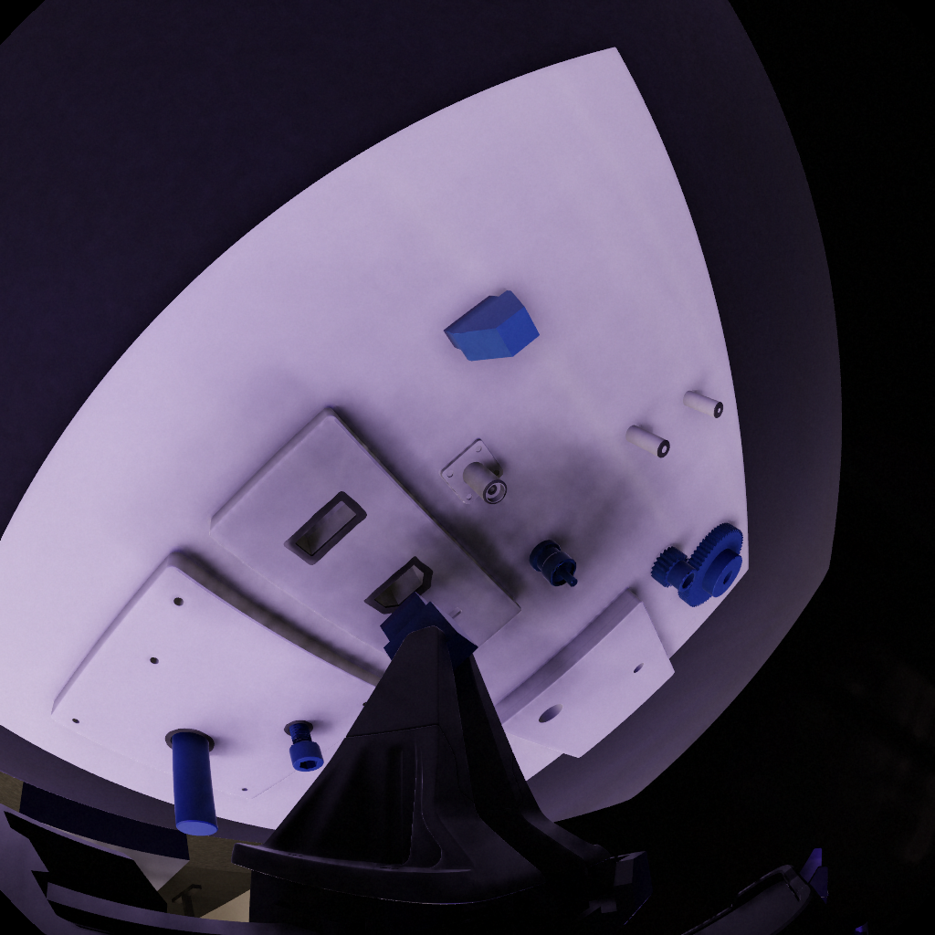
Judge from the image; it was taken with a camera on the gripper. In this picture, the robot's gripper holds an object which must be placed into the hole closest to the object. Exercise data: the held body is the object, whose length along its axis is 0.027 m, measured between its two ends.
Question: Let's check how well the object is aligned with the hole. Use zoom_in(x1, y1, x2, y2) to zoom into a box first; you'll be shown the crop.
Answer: zoom_in(340, 540, 460, 660)
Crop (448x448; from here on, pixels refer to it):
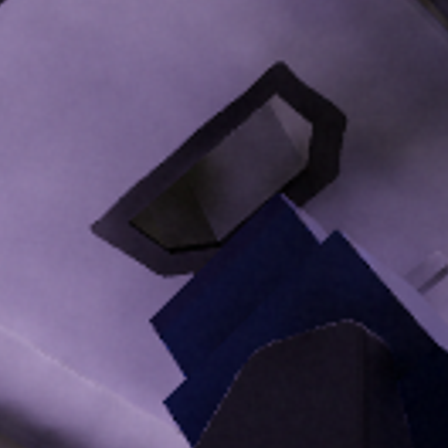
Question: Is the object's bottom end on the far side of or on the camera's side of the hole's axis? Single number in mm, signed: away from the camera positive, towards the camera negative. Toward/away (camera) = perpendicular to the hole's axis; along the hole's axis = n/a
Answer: 2.5
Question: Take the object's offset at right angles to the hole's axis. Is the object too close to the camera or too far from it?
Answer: Too far
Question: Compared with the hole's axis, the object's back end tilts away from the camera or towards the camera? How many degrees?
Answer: 2° towards
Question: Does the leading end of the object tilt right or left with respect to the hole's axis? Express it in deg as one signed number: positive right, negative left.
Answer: -6
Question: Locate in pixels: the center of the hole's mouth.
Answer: (234, 183)
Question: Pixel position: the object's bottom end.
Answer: (240, 276)
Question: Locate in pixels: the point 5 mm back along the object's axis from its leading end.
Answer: (264, 308)
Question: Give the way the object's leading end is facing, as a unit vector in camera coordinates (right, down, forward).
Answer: [-0.52, -0.31, 0.80]
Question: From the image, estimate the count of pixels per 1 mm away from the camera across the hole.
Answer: 7.9
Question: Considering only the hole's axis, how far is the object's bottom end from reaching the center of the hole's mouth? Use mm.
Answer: 8.5 mm
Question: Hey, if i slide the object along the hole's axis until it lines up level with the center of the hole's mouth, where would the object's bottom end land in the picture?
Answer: (210, 217)
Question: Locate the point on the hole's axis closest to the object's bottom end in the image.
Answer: (265, 241)
